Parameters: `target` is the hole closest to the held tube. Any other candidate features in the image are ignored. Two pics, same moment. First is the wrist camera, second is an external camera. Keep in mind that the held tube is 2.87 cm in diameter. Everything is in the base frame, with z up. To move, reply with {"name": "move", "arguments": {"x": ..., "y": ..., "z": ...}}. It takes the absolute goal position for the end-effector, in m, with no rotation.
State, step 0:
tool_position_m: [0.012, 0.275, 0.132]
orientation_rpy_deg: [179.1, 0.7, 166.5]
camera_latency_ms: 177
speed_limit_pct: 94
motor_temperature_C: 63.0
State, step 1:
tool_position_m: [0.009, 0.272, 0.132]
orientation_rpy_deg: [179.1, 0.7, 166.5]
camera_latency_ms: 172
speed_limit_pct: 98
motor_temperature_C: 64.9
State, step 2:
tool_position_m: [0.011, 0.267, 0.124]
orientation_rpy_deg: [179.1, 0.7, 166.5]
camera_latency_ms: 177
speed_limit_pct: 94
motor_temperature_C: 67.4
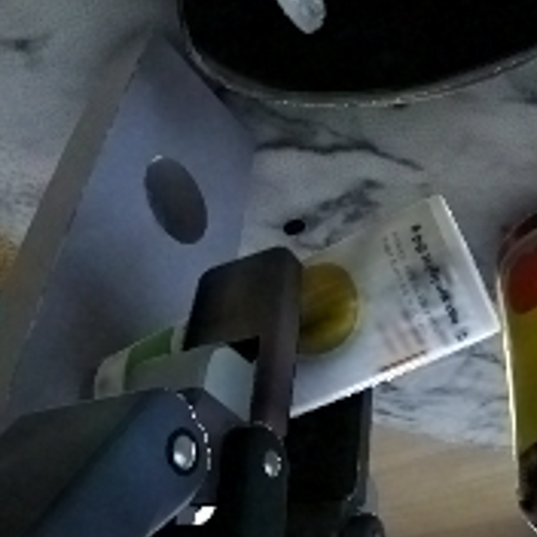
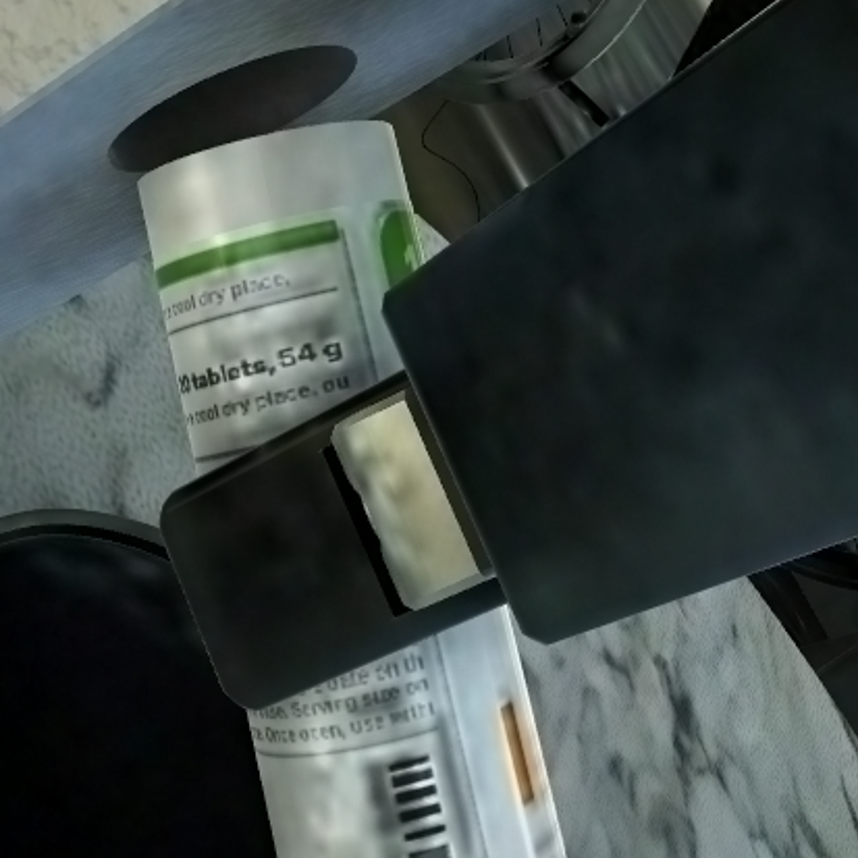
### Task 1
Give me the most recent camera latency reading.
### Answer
177 ms
